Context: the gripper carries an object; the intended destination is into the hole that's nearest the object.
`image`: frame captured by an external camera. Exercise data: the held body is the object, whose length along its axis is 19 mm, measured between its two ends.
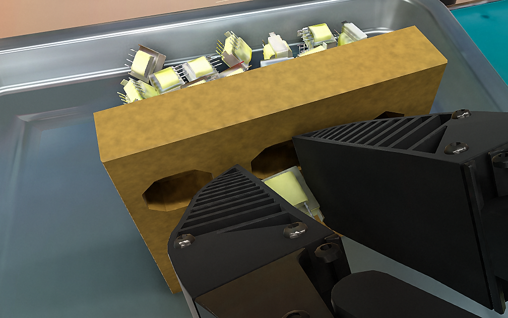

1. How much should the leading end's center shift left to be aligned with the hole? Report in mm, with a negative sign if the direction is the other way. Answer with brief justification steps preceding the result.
Leading end at [269, 180], hole at [284, 159]
Gap along the axis ≈ 3.6 mm
Pushed straight in, it lands at [265, 171]
Its miss has a component of 22.5 px left
Scale that way ≈ 3.34 px/mm
Offset = 22.5 / 3.34 = 6.7 mm
So: -6.7

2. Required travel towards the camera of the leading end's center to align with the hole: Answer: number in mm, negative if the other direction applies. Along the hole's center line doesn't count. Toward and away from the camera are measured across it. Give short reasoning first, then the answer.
Leading end at [269, 180], hole at [284, 159]
Gap along the axis ≈ 3.6 mm
Pushed straight in, it lands at [265, 171]
Its miss has a component of 3.0 px farther from the camera
Scale that way ≈ 1.91 px/mm
Offset = 3.0 / 1.91 = 1.6 mm
So: 1.6

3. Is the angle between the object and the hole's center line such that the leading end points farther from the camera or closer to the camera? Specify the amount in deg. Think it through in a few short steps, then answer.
If it were straight, the object would be seen about 57° from end-on
It's seen about 68° from end-on
Its rear end leans 68 - 57 = 11° farther from the camera, so its leading end points closer to the camera
So: closer, 11°

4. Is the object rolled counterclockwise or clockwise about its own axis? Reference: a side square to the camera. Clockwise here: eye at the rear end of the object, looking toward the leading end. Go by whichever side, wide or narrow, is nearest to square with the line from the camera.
clockwise
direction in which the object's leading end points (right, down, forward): [-0.43, -0.80, 0.42]
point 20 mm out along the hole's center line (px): [310, 213]
